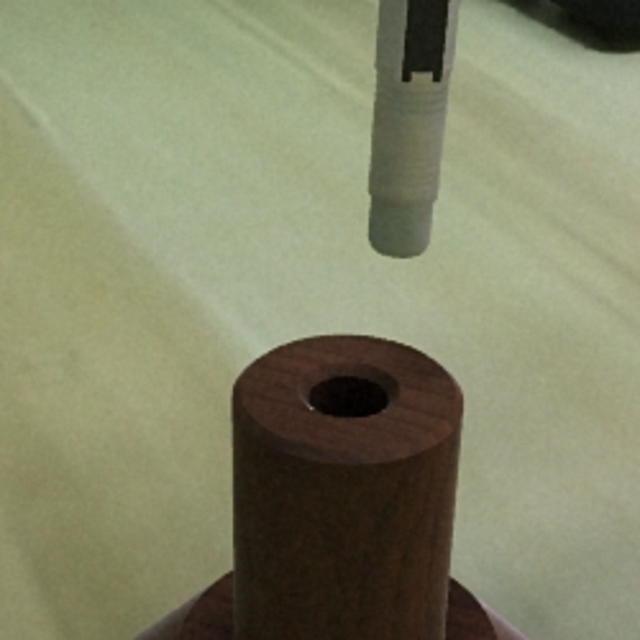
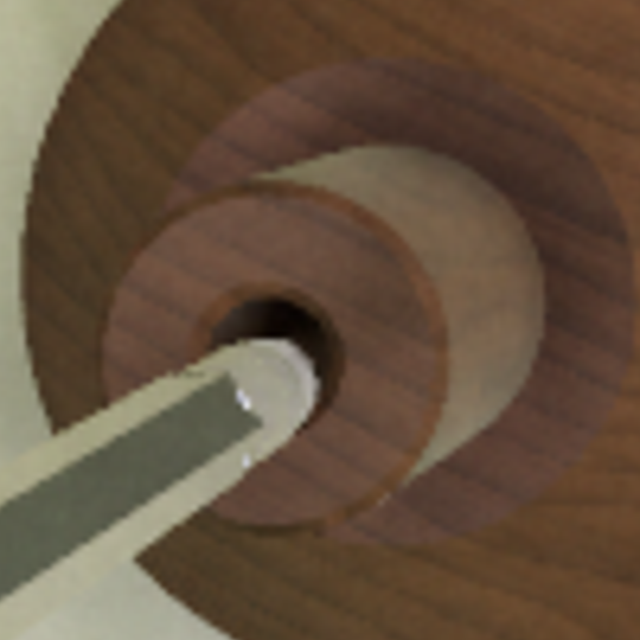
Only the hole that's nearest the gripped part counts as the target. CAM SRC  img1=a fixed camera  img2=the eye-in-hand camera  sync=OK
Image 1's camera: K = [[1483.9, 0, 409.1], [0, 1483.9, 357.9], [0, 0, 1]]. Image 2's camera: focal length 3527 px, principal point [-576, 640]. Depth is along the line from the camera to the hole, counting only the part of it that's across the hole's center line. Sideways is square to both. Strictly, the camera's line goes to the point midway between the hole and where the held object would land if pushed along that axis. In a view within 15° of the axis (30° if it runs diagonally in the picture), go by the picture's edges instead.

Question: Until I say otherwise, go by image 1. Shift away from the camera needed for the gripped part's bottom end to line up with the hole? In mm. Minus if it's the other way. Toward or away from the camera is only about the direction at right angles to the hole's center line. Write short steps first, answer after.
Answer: Image 1: leading end at [398, 247], hole at [348, 389]
Image 2: leading end at [270, 385], hole at [264, 361]
Let g be the gap along the axis, d the offset away from image 1's camera, and s the offset to the right in image 1
s ≈ 4.7 mm
In image 1 it looks 15.2 mm out along the axis: 0.84 g + 0.54 d - 0.01 s = 15.2
In image 2 it looks 1.6 mm across the axis (down is positive): -0.84 d + 0.55 s = 1.6
Solving: g = 17.4 mm, d = 1.2 mm
Answer: -1.2

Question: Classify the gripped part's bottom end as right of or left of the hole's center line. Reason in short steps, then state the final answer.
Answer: Leading end at [398, 247], hole at [348, 389]
Gap along the axis ≈ 17.4 mm
Pushed straight in, it lands at [390, 385]
Its miss has a component of 41.8 px right
Scale that way ≈ 8.94 px/mm
Offset = 41.8 / 8.94 = 4.7 mm
Answer: right

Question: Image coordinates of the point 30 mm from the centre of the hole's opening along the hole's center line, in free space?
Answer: [357, 139]

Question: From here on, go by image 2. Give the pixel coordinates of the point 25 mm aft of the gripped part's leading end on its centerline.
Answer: [180, 441]

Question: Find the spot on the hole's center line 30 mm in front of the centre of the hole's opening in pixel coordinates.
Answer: [148, 417]

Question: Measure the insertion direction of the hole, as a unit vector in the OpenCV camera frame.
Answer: [0.46, -0.19, 0.87]

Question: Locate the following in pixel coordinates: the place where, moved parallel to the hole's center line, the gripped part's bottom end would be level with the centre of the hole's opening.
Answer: [331, 354]

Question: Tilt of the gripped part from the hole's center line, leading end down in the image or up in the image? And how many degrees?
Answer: 1° up

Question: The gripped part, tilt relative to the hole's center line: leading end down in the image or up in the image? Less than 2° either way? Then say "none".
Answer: none
